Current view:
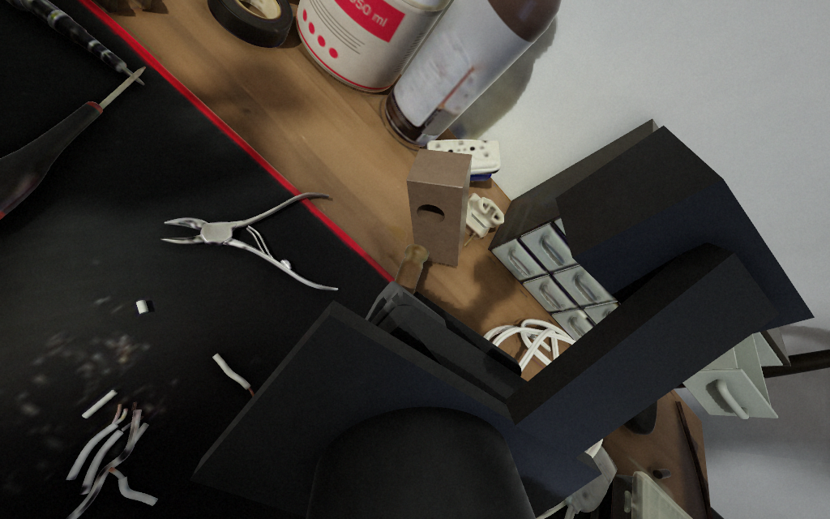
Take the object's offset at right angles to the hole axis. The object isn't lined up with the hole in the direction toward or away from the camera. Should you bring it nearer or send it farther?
Farther
